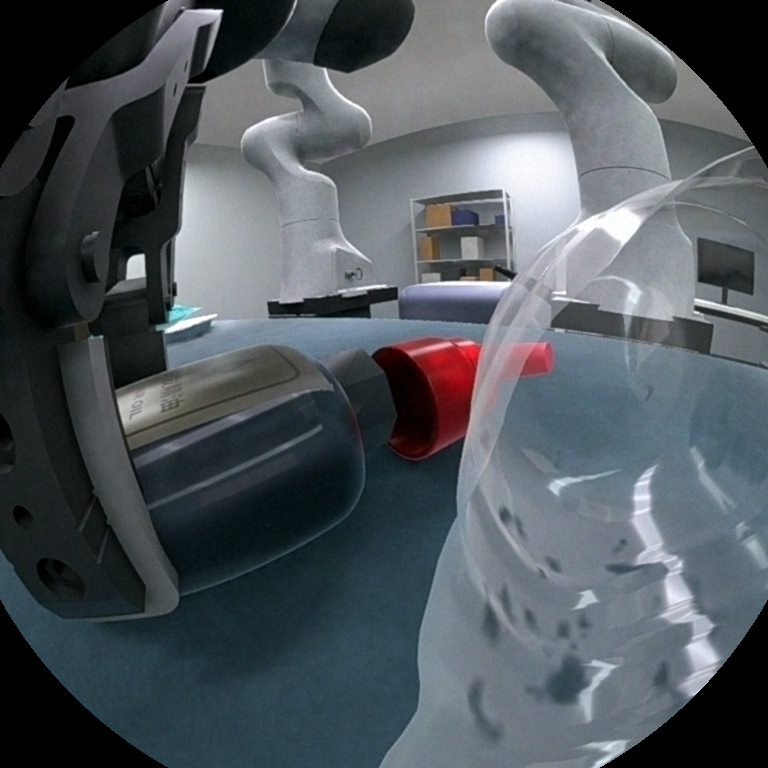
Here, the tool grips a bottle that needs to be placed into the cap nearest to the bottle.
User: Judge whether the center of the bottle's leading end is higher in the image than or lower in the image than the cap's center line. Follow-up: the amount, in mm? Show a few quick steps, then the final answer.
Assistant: Leading end at [364, 395], cap at [396, 405]
Gap along the axis ≈ 7.7 mm
Pushed straight in, it lands at [388, 387]
Its miss has a component of 19.2 px up in the image
Scale that way ≈ 3.77 px/mm
Offset = 19.2 / 3.77 = 5.1 mm
=> Higher, 5.1 mm
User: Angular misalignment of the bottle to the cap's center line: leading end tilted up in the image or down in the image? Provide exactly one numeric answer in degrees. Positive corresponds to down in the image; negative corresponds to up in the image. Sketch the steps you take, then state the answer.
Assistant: Leading end at [364, 395]
50 mm back along its center line: [168, 469]
If it were straight, that would be at [163, 459]
The difference has a component of 11.0 px down in the image
At about 4.86 px/mm, that's 11.0 / 4.86 = 2.3 mm
Its back end leans asin(2.3 / 50) = 3° that way, so its leading end points up in the image
=> -3
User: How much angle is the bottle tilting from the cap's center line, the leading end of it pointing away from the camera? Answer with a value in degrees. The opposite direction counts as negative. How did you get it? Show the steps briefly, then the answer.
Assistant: Leading end at [364, 395]
50 mm back along its center line: [168, 469]
If it were straight, that would be at [163, 459]
The difference has a component of 1.2 px farther from the camera
At about 0.83 px/mm, that's 1.2 / 0.83 = 1.4 mm
Its back end leans asin(1.4 / 50) = 2° that way, so its leading end points closer to the camera
=> -2
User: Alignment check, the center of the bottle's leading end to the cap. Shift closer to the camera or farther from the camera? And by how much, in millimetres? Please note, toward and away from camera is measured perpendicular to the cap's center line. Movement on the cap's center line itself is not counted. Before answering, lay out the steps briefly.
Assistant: Leading end at [364, 395], cap at [396, 405]
Gap along the axis ≈ 7.7 mm
Pushed straight in, it lands at [388, 387]
Its miss has a component of 1.1 px farther from the camera
Scale that way ≈ 2.1 px/mm
Offset = 1.1 / 2.1 = 0.5 mm
=> Closer, 0.5 mm
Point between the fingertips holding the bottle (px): [133, 494]
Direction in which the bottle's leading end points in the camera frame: [0.80, -0.30, 0.52]
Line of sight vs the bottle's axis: 63 degrees
